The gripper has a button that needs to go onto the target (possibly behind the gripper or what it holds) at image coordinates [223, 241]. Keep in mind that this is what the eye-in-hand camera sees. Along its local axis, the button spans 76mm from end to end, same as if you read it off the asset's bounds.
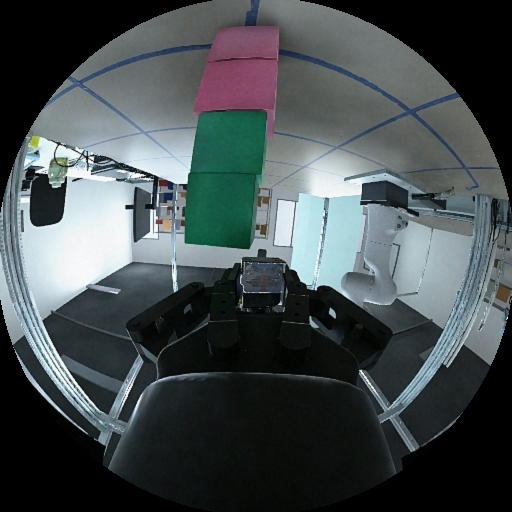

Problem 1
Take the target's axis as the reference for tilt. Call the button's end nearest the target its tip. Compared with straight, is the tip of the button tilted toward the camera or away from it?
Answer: The tip is tilted 7.0° away from the camera.

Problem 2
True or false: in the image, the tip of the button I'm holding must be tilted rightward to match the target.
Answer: True

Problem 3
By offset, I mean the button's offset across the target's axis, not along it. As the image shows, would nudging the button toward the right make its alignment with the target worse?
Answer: Yes

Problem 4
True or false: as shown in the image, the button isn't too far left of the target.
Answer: True
